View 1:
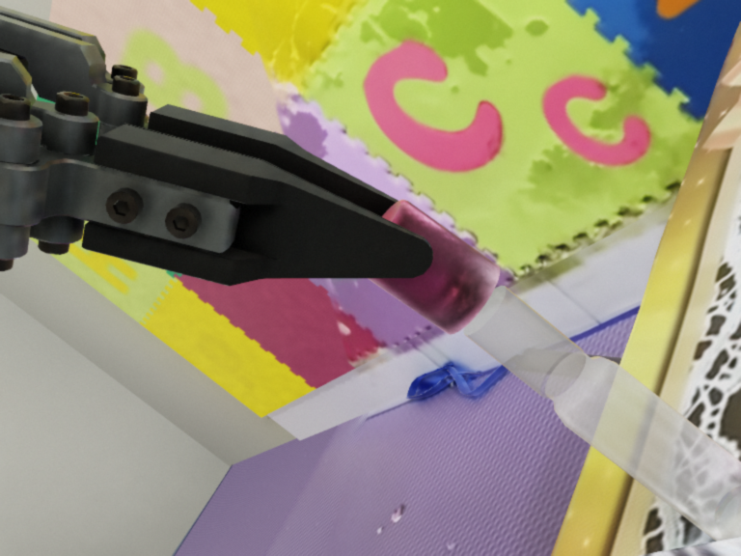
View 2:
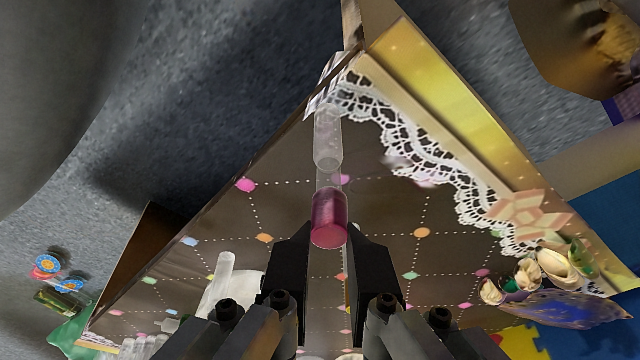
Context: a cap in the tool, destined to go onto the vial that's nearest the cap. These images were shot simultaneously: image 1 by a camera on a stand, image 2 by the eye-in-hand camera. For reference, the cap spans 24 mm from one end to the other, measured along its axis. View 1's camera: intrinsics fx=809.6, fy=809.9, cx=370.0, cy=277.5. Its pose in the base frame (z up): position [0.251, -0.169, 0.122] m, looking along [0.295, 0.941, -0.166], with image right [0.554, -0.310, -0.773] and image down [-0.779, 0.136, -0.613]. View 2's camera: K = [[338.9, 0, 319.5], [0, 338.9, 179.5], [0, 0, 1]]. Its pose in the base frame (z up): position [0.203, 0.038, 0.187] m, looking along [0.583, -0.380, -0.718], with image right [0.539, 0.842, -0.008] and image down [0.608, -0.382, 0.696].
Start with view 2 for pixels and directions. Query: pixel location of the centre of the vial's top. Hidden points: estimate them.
x=328, y=194

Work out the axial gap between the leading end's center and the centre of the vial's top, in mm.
3.2 mm

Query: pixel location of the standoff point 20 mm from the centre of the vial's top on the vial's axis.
x=329, y=227

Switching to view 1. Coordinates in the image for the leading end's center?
x=472, y=299

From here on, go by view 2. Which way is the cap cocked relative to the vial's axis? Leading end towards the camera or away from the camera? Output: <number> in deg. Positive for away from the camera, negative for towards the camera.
3

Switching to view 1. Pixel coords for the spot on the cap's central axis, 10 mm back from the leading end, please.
x=432, y=271

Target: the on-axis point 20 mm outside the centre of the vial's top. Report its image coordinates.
x=407, y=248

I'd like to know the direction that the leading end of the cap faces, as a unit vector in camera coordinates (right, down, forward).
[0.81, 0.56, 0.18]

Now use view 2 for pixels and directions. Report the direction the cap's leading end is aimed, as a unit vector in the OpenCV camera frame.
[0.04, -0.66, 0.75]

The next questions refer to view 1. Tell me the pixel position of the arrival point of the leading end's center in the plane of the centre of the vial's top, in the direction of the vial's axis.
x=484, y=309

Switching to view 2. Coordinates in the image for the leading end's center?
x=329, y=199

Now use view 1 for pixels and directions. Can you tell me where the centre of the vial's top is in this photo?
x=484, y=310

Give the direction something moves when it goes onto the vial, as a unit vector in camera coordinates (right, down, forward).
[0.77, 0.61, 0.17]

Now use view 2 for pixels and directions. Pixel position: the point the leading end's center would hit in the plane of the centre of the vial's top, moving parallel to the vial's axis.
x=329, y=195

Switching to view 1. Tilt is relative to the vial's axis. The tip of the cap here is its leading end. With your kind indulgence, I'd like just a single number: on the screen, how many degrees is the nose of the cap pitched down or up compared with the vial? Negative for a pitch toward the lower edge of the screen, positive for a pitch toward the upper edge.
+3°

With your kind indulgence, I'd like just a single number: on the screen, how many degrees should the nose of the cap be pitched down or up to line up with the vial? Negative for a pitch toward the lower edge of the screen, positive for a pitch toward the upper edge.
-3°
